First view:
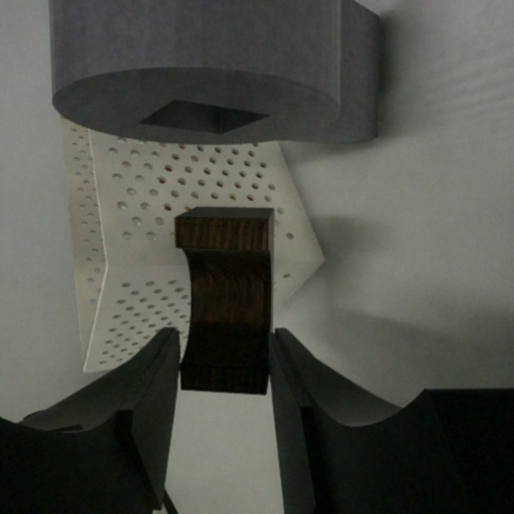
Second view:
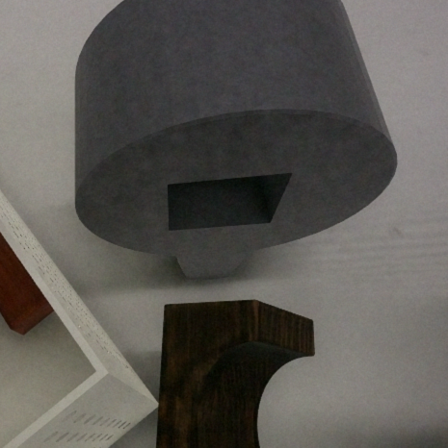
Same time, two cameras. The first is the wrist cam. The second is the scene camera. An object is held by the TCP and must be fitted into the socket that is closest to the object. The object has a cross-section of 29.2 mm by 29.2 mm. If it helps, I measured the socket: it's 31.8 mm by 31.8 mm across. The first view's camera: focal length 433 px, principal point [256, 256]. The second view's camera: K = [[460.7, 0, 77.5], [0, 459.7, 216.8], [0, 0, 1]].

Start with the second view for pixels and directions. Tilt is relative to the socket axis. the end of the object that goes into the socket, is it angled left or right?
right
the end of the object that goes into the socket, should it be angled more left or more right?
left
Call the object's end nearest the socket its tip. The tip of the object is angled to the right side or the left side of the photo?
It is angled to the right side.
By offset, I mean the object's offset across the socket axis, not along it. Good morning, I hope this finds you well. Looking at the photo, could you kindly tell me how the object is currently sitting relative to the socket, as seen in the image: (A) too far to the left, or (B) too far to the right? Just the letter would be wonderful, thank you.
A
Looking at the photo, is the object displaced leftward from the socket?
Yes
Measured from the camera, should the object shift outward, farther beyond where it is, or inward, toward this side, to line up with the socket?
Inward
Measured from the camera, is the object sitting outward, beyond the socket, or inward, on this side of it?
Outward
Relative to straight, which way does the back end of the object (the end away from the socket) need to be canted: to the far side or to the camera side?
Camera side
